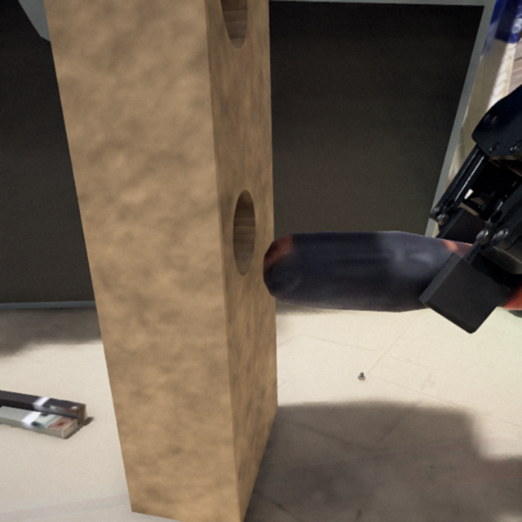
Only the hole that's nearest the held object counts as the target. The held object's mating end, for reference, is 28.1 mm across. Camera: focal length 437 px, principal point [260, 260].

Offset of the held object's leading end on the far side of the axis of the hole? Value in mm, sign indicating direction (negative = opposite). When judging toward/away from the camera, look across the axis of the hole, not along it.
7.6
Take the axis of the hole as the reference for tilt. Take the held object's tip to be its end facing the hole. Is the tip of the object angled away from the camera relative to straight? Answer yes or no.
no
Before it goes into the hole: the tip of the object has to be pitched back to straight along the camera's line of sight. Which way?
Away from the lens
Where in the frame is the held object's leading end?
[263, 268]
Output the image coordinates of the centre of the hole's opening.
[245, 232]
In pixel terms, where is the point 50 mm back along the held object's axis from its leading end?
[405, 271]
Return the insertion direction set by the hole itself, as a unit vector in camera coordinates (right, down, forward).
[-0.97, -0.05, 0.22]
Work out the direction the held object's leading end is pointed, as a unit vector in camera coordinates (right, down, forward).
[-0.99, -0.02, 0.10]
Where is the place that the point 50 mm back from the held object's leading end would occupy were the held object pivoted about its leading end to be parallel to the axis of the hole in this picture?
[408, 275]
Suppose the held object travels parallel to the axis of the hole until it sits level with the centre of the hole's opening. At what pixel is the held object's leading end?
[249, 267]
